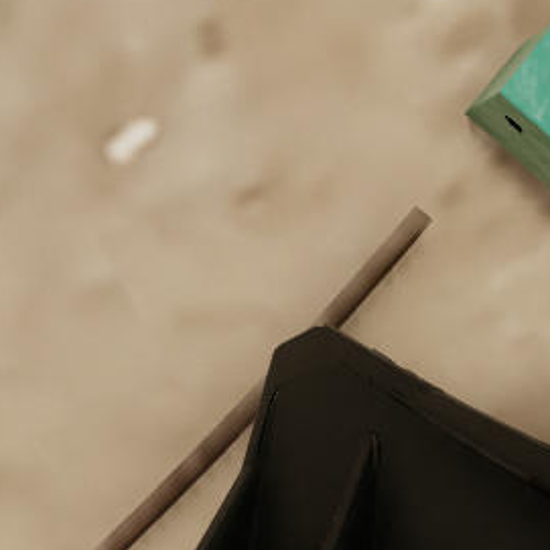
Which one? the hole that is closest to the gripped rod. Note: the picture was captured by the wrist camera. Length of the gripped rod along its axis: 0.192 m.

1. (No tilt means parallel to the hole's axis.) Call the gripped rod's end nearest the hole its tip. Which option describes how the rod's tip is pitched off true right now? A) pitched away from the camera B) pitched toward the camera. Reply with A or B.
A
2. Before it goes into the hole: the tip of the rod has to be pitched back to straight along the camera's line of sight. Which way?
Toward the lens
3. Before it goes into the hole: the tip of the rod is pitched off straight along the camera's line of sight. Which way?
Away from the lens
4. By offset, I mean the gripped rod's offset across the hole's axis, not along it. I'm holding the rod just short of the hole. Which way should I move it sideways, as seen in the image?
Right.
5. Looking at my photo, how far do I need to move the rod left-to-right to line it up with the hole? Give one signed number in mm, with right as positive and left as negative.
+1.7 mm
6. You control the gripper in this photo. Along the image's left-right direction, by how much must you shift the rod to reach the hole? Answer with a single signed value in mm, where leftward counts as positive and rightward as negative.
-1.7 mm
